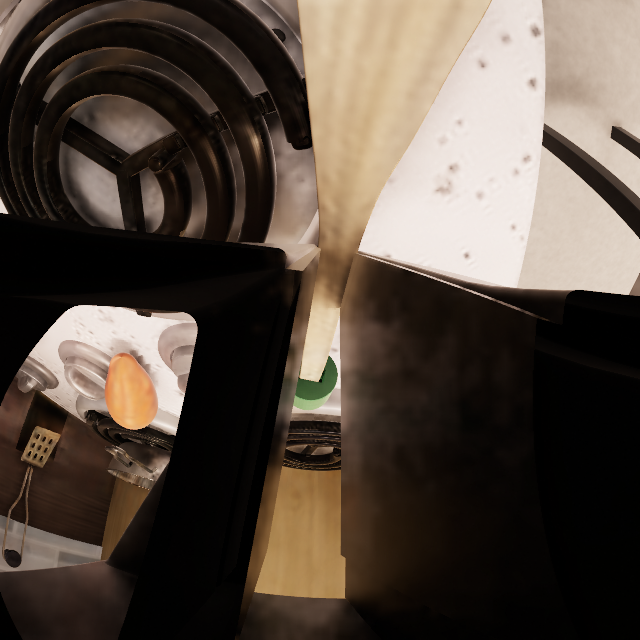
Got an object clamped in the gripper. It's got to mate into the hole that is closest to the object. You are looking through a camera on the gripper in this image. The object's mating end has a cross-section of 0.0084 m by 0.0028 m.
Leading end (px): (309,376)
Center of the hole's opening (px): (310,373)
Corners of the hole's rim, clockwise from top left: (297,364), (325,369), (323,383), (295,377)
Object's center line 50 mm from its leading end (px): (328,287)
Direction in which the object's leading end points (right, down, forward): [-0.12, 0.60, 0.79]
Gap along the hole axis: 4 mm
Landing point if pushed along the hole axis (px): (309,379)
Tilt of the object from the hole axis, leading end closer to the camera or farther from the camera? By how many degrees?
Closer, 12°
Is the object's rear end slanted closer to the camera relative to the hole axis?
No
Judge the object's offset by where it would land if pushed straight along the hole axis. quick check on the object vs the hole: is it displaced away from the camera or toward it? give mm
toward the camera, 3 mm
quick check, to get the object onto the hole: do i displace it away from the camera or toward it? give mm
away from the camera, 3 mm
